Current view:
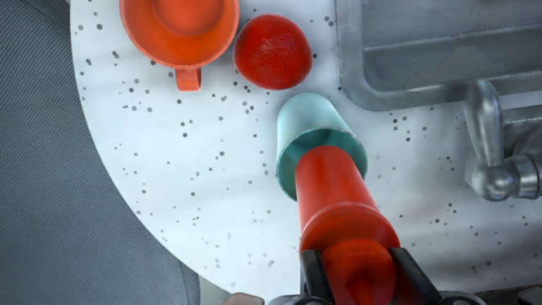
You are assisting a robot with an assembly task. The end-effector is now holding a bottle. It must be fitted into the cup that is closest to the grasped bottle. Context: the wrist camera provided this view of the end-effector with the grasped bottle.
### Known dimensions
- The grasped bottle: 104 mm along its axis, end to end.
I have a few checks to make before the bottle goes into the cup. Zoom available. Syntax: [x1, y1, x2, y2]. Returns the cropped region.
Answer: [150, 25, 430, 305]
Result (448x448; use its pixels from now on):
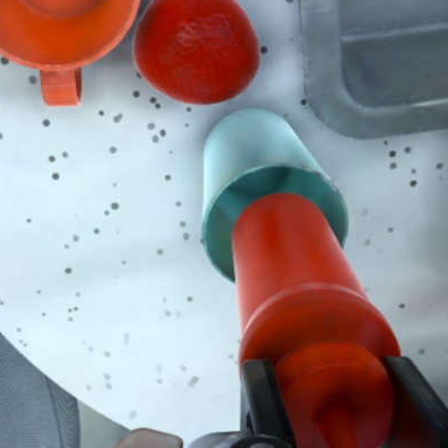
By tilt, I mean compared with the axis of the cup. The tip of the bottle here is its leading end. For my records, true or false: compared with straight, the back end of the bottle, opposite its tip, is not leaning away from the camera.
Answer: True
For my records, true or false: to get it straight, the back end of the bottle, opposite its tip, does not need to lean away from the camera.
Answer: False
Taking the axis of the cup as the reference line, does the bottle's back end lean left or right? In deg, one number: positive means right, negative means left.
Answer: -1
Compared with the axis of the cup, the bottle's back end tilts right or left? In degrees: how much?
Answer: left, 1°
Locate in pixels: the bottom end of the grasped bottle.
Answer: (279, 235)
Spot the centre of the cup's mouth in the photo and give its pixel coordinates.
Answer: (275, 230)
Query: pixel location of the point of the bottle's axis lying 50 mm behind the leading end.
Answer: (304, 317)
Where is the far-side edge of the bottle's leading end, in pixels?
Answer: (292, 275)
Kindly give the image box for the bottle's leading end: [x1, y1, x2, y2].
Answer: [231, 190, 327, 278]
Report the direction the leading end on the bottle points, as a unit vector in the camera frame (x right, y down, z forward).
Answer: [-0.02, -0.39, 0.92]
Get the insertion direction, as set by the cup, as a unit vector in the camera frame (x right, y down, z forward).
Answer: [-0.05, -0.44, 0.89]
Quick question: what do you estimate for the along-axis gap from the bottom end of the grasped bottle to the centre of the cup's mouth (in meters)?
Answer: 0.0036 m
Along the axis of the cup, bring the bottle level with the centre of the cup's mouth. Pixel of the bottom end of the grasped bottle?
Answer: (277, 230)
